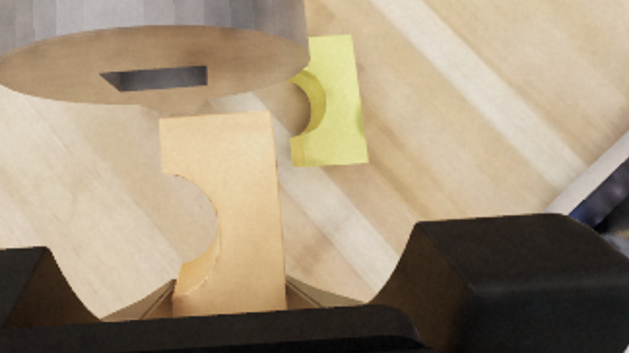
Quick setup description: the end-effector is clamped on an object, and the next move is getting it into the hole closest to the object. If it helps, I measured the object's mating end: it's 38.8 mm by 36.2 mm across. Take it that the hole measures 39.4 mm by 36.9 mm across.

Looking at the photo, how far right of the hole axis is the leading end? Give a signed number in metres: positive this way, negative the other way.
0.0211
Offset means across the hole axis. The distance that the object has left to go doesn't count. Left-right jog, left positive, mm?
21.1 mm
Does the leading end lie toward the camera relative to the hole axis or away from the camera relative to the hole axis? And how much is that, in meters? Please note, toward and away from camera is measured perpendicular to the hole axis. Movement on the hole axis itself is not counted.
Hard to tell from this view: probably between 0.0120 m toward and 0.0020 m away. A closer look or another angle would help.
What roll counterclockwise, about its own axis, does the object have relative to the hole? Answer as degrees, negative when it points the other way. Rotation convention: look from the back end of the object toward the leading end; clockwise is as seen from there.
1
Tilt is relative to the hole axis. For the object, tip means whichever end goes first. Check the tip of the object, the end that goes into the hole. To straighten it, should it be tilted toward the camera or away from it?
Away from it
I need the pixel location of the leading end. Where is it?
[215, 115]
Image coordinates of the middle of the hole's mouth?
[158, 80]
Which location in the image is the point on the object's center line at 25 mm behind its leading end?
[220, 182]
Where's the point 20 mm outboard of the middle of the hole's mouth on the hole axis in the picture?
[161, 129]
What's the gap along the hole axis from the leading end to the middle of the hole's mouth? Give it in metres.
0.0171 m
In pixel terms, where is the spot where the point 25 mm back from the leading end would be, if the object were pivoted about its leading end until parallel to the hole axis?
[220, 182]
